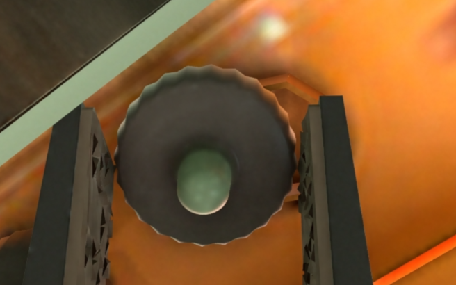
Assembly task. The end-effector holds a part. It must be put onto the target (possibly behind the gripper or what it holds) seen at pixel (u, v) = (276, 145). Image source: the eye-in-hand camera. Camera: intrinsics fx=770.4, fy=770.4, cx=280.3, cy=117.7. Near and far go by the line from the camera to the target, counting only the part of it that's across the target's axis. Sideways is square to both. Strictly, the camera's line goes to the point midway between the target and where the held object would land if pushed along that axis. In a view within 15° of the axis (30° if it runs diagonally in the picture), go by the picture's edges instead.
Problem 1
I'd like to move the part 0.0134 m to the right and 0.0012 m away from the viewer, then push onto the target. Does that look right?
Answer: Not yet. Swing the part's back end 8 deg to the left and 5 deg away from the viewer, pivoting on its leading end. Then make that move, and slide it straight on.
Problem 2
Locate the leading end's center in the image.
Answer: (207, 149)
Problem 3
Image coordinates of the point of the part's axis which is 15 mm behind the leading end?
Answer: (204, 176)
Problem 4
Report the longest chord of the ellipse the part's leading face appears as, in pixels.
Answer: 178 px
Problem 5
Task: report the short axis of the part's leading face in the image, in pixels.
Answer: 166 px
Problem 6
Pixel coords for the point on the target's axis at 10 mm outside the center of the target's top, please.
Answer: (271, 162)
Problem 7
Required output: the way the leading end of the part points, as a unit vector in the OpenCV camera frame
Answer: [-0.06, -0.29, 0.95]
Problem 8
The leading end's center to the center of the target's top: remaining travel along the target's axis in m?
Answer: 0.0190 m
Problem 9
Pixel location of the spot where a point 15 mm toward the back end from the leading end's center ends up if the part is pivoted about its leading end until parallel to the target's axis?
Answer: (191, 178)
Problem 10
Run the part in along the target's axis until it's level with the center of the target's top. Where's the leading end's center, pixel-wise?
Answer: (223, 118)
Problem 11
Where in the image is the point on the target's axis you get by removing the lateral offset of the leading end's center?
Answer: (266, 178)
